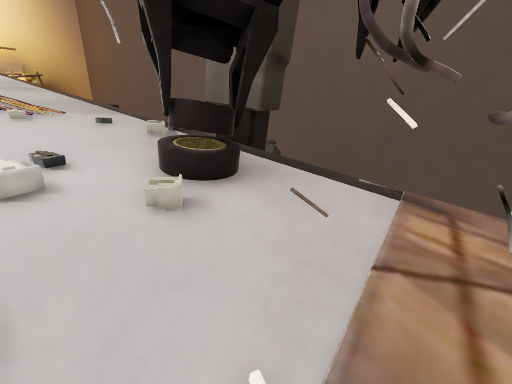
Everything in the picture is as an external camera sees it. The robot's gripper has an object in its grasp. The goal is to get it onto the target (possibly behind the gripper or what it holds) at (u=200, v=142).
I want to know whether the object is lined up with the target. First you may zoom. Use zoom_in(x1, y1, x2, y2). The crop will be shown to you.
zoom_in(120, 30, 300, 210)
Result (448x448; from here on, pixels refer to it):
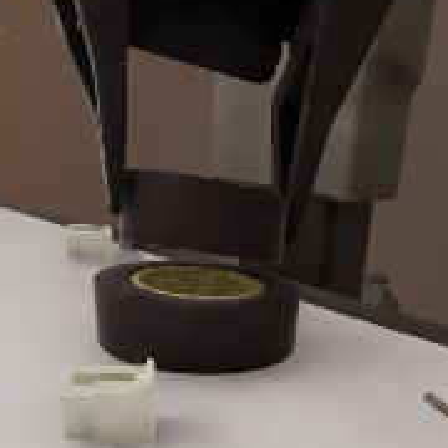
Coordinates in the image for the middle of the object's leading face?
[203, 253]
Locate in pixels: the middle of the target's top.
[201, 280]
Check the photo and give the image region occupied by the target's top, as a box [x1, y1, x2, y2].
[92, 259, 299, 308]
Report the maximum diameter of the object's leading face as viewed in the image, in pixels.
163 px
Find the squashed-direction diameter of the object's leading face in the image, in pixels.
1 px
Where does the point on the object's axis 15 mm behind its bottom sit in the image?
[207, 202]
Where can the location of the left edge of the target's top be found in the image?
[93, 273]
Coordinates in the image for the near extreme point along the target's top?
[200, 308]
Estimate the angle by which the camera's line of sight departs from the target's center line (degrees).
77°
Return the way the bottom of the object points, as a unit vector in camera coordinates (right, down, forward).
[-0.15, 0.96, 0.23]
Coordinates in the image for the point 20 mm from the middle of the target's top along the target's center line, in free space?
[202, 212]
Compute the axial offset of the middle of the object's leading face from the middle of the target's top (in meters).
0.0078 m
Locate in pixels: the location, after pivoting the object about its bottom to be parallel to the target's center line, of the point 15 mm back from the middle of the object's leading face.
[203, 201]
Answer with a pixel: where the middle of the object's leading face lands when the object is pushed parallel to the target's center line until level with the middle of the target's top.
[202, 278]
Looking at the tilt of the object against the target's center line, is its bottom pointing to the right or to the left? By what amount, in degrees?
left, 4°
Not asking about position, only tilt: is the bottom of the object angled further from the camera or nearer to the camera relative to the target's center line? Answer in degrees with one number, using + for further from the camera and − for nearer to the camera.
-10
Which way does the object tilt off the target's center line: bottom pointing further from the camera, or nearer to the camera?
nearer
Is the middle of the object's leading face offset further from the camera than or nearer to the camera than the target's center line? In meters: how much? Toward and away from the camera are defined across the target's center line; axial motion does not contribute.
Can't tell exactly from this view: somewhere between 0.0050 m nearer and 0.0090 m further. I'd look again from closer, or from another side.
